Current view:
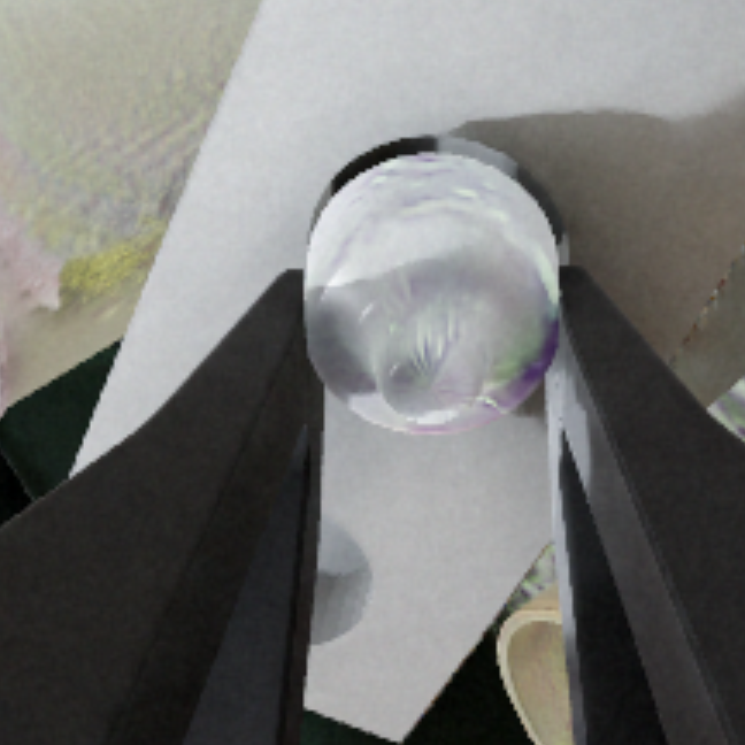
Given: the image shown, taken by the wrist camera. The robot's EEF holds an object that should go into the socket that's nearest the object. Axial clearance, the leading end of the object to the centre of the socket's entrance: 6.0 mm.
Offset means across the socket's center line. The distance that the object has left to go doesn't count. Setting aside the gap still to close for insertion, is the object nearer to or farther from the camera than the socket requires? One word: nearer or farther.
nearer
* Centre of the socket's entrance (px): [437, 256]
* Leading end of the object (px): [433, 260]
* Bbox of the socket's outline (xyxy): [308, 135, 568, 365]
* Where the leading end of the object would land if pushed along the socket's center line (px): [439, 231]
